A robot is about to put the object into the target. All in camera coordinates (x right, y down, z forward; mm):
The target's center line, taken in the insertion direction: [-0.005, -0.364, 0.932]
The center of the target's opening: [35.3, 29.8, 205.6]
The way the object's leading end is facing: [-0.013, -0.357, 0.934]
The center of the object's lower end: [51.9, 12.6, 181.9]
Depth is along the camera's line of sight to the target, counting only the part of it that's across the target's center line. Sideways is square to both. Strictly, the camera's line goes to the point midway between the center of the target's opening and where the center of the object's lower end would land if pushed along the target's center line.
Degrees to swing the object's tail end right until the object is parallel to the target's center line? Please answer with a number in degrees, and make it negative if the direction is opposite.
-1
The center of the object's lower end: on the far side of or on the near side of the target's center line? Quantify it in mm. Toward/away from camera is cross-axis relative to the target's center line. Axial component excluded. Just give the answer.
Near side, 14.8 mm
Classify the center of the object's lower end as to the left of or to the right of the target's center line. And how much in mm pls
Right, 25.8 mm
